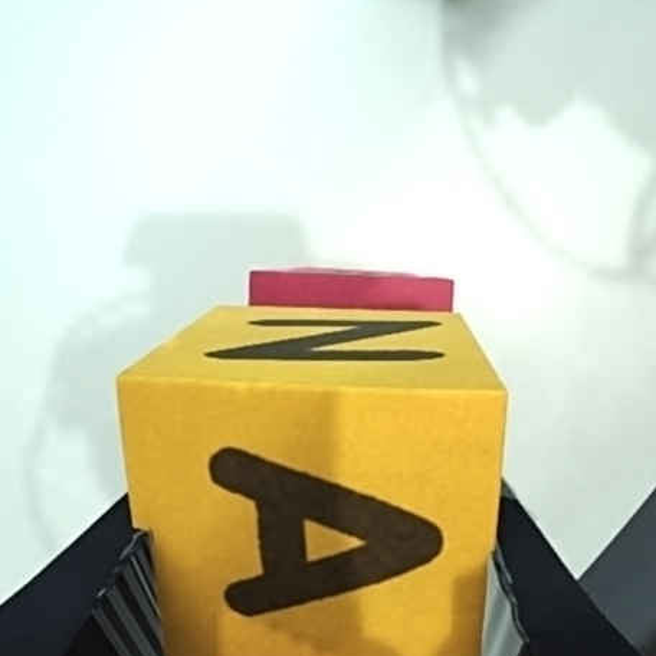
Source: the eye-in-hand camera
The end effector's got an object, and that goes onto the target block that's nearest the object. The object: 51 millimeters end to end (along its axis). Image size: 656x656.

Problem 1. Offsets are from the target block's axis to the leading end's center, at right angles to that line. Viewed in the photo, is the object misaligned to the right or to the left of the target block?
Left
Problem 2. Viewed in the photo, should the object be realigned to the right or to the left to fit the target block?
Right
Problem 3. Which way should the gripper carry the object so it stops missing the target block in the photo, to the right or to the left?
It should carry it to the right.
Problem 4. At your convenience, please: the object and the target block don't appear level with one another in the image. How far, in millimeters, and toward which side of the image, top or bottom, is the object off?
Toward the bottom, 6 mm
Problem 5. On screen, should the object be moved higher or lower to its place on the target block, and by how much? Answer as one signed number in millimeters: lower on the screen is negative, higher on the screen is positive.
+6 mm
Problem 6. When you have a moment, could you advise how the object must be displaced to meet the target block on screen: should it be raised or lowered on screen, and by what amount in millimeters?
Raised, 6 mm
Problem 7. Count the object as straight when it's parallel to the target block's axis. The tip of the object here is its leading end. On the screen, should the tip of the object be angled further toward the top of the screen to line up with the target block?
No
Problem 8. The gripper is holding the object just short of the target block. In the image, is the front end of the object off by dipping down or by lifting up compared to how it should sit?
up
